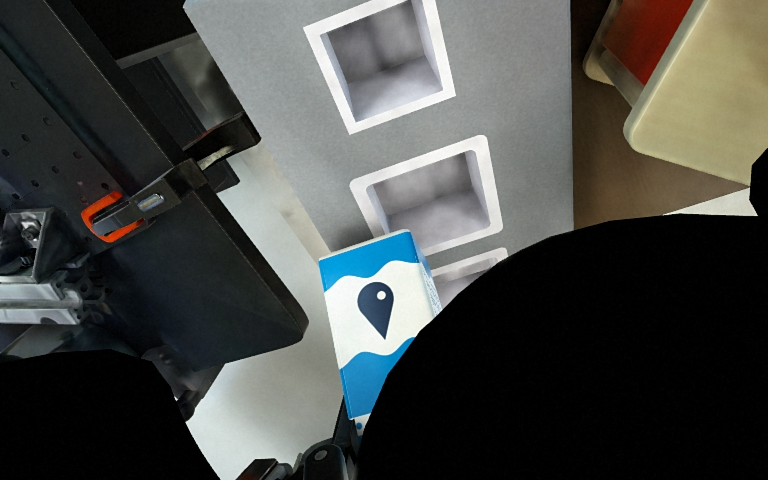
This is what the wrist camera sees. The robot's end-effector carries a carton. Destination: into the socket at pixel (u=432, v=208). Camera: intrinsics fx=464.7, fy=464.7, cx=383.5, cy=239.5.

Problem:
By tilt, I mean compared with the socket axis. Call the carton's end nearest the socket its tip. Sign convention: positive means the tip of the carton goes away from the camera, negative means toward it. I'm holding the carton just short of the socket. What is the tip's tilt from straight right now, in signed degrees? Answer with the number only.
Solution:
-19

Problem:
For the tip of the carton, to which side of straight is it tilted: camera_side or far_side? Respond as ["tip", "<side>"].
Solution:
["tip", "camera_side"]

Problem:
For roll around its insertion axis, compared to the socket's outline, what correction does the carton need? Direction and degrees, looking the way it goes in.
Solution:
Clockwise 2°

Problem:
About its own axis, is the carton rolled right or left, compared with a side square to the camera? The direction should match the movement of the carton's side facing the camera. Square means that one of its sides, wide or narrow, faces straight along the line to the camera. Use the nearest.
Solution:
left

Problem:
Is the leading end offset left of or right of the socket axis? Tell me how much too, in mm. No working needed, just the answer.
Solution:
29 mm left

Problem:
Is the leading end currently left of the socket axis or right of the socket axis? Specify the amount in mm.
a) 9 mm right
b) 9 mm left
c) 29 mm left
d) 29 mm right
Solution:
c

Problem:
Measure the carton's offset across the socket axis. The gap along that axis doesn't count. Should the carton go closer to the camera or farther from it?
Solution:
Closer

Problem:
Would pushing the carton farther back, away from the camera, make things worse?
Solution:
Yes

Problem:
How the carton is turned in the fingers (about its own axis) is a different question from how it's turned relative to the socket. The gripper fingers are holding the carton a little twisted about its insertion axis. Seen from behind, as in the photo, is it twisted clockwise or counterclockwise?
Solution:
Counterclockwise

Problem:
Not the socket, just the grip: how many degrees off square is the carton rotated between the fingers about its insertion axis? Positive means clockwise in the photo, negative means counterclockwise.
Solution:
-2°

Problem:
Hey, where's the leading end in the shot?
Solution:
x=374, y=257

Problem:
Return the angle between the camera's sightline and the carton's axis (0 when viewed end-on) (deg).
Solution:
66

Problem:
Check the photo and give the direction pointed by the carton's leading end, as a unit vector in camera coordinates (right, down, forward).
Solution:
[-0.23, -0.87, 0.44]

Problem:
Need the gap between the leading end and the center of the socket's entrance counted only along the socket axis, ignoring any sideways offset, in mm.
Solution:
6

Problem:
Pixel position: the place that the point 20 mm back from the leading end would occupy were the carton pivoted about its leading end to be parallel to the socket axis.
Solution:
x=381, y=293

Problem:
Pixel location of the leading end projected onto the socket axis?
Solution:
x=435, y=218

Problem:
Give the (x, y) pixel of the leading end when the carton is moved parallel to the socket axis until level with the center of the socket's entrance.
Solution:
x=372, y=246
